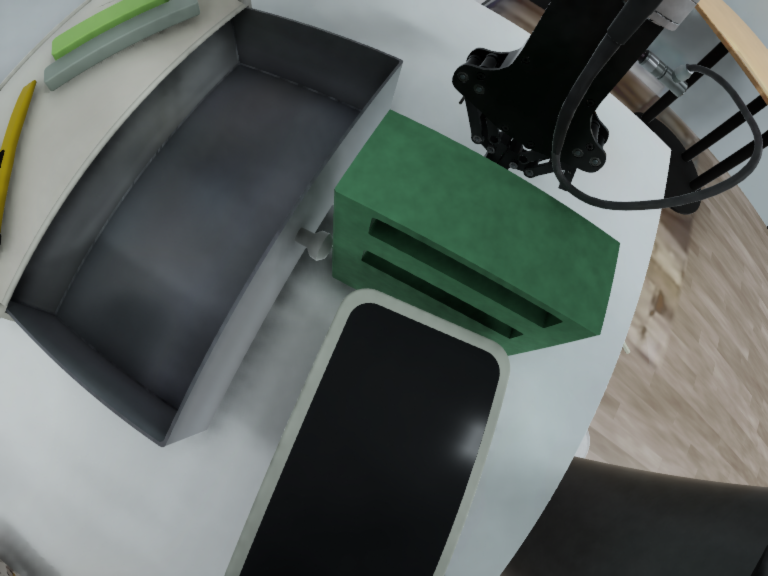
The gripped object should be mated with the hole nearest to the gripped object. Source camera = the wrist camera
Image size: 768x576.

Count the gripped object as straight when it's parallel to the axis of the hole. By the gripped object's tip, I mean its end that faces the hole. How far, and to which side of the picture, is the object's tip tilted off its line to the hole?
6° to the left

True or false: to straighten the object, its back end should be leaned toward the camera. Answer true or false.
false
